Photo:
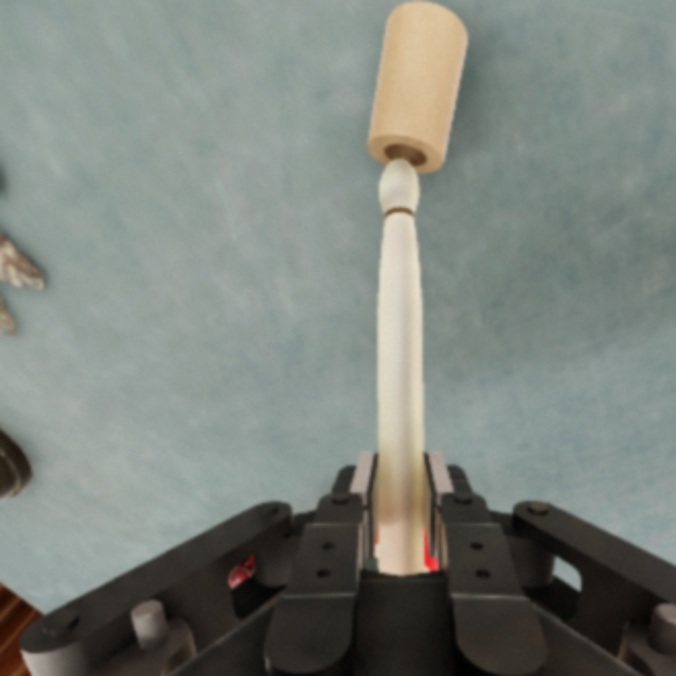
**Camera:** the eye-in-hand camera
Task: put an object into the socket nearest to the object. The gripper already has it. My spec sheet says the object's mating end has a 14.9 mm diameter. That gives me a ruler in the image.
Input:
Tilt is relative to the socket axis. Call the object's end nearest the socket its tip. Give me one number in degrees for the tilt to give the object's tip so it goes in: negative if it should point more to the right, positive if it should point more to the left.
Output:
-10°
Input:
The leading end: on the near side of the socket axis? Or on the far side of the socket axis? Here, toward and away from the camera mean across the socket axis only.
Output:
far side
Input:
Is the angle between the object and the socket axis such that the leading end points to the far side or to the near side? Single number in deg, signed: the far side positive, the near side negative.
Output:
19
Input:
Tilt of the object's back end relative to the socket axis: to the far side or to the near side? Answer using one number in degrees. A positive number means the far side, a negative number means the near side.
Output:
-19
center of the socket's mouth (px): x=405, y=155
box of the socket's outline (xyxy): [383, 143, 427, 166]
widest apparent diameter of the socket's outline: 44 px
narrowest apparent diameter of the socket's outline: 20 px
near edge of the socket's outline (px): x=407, y=145
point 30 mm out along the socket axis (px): x=390, y=242
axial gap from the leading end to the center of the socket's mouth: 1.6 mm
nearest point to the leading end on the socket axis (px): x=404, y=160
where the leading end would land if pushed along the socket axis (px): x=399, y=158
